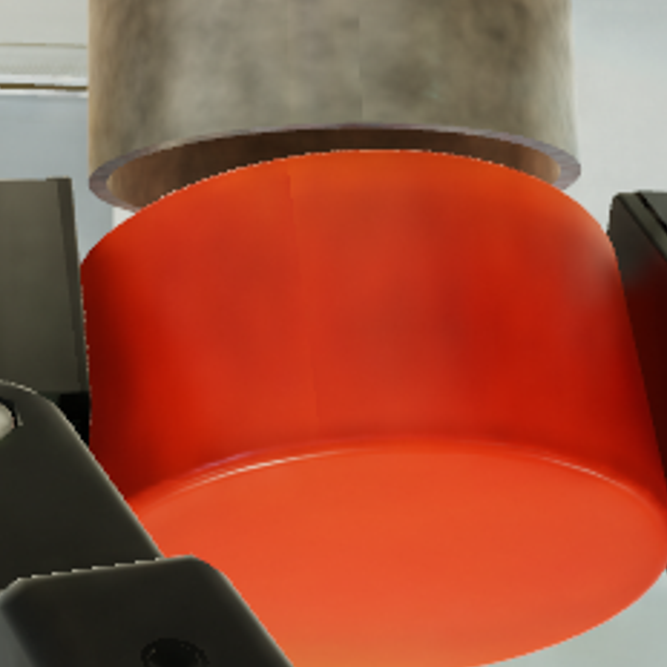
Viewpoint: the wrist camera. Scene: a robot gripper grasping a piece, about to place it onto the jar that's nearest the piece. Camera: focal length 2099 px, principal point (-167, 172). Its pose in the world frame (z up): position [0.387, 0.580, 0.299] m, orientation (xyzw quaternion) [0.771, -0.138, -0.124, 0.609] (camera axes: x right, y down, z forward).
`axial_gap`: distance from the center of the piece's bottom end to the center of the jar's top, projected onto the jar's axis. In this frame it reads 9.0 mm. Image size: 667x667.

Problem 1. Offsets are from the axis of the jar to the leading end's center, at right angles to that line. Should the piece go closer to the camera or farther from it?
Closer
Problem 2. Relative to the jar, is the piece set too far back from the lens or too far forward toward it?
Too far back from the lens, 3.0 mm.
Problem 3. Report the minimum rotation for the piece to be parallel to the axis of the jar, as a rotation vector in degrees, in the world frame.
[20, -8, 0]
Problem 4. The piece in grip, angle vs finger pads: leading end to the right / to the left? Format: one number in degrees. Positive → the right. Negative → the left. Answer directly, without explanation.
-1
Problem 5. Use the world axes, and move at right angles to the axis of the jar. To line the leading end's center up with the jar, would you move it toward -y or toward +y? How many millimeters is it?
+y, 2.9 mm
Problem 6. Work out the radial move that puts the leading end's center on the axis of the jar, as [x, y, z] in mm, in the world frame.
[0.3, 2.9, 0.0]
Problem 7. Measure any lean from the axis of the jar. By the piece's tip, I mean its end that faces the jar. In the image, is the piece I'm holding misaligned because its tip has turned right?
No
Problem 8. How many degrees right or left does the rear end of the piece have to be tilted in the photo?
5° left.
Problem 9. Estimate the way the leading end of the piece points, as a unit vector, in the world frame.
[-0.13, -0.34, -0.93]
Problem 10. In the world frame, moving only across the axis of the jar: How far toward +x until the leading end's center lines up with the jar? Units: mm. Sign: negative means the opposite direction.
+0.3
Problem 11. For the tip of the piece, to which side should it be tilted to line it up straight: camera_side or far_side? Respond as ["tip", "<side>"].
["tip", "camera_side"]
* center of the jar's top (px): (328, 182)
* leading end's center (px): (333, 301)
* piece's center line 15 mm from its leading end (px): (355, 473)
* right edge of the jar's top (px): (582, 175)
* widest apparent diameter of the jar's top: 493 px
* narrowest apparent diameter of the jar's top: 108 px
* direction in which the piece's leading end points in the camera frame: [0.02, -0.82, 0.57]
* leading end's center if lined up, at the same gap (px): (331, 295)
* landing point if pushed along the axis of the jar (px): (329, 190)
